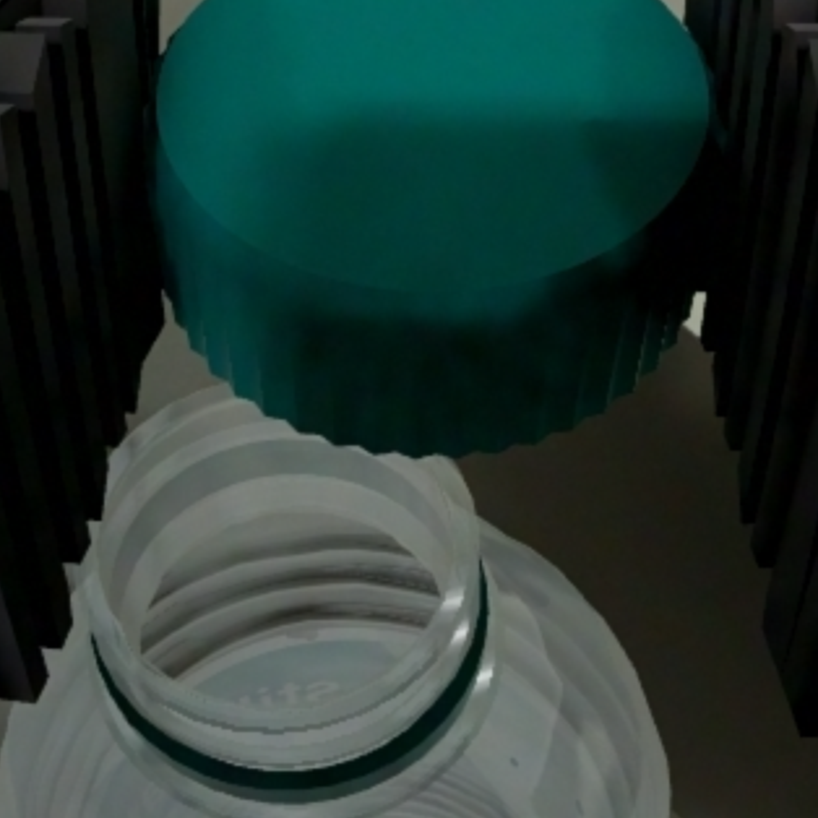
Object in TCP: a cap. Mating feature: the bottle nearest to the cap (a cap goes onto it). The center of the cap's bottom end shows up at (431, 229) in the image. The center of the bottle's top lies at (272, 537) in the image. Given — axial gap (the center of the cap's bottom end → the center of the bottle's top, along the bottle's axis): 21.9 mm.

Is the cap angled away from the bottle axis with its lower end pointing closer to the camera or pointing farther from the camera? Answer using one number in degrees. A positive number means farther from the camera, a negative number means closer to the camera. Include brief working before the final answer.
If it were straight, the cap would be seen about 39° from end-on
It's seen about 42° from end-on
Its upper end leans 42 - 39 = 3° farther from the camera, so its lower end points closer to the camera
So: -3
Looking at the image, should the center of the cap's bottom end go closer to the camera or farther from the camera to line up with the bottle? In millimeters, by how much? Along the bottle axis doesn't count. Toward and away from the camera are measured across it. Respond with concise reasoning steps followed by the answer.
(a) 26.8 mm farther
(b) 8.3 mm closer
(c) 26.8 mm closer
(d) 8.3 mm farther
Lower end at (431, 229), bottle at (272, 537)
Gap along the axis ≈ 21.9 mm
Pushed straight on, it lands at (430, 421)
Its miss has a component of 102.6 px farther from the camera
Scale that way ≈ 12.4 px/mm
Offset = 102.6 / 12.4 = 8.3 mm
So: b
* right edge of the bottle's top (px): (481, 518)
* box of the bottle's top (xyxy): [71, 371, 479, 730]
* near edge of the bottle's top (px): (283, 731)
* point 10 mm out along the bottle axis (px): (258, 467)
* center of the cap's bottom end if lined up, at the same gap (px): (236, 362)
